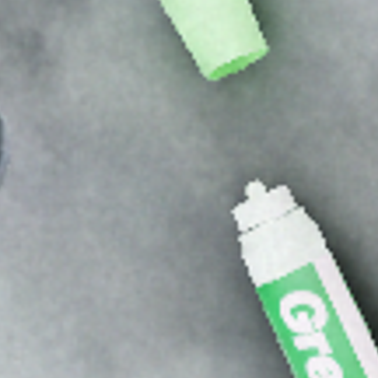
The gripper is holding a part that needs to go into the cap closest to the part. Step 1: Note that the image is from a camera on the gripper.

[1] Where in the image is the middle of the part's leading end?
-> [251, 182]

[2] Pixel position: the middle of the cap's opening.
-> [236, 64]

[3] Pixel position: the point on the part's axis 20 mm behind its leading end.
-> [292, 269]

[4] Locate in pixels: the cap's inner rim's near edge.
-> [235, 58]

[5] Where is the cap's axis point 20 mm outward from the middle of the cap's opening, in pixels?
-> [277, 145]

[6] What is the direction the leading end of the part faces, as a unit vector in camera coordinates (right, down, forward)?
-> [-0.41, -0.87, 0.28]

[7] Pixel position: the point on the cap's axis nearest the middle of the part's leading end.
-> [286, 164]

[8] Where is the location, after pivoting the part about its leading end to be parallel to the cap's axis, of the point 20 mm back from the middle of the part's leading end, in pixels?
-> [292, 268]

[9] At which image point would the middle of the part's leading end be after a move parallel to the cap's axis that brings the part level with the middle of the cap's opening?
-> [204, 83]

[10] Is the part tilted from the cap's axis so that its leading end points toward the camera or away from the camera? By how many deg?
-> 1° away

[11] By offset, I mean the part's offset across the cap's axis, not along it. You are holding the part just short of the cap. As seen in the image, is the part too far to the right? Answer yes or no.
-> No

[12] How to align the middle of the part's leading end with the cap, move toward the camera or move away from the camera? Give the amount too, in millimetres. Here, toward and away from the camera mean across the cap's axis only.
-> Can't tell exactly from this view: probably between 11.0 mm toward and 7.0 mm away. A closer look or another angle would help.
